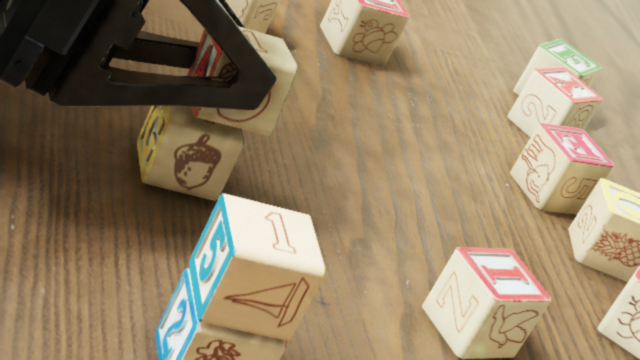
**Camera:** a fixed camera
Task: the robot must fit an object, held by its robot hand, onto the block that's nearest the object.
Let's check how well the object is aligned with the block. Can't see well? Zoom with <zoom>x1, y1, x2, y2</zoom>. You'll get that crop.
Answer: <zoom>100, 10, 330, 240</zoom>
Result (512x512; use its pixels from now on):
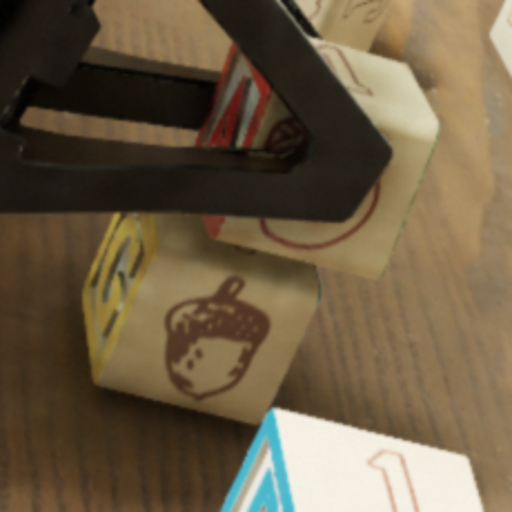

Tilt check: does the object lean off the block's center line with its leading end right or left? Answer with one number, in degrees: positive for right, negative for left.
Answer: 3

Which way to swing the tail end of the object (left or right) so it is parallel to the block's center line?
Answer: right

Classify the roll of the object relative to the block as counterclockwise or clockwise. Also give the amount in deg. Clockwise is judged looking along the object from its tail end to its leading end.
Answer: 0°

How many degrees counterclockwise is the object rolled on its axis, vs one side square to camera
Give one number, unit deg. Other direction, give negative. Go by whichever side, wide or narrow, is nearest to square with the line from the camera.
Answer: 18

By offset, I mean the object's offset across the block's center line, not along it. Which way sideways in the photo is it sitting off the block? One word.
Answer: right

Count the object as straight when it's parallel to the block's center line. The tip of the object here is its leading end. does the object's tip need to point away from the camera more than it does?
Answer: yes

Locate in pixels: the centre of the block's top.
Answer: x=230, y=223

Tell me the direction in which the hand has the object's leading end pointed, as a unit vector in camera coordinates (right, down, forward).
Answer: [-0.36, 0.85, 0.37]

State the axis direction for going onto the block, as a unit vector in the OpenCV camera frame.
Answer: [-0.40, 0.78, 0.48]

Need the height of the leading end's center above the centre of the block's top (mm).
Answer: 4.1

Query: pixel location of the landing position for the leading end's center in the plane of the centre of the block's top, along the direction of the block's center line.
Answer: x=272, y=246
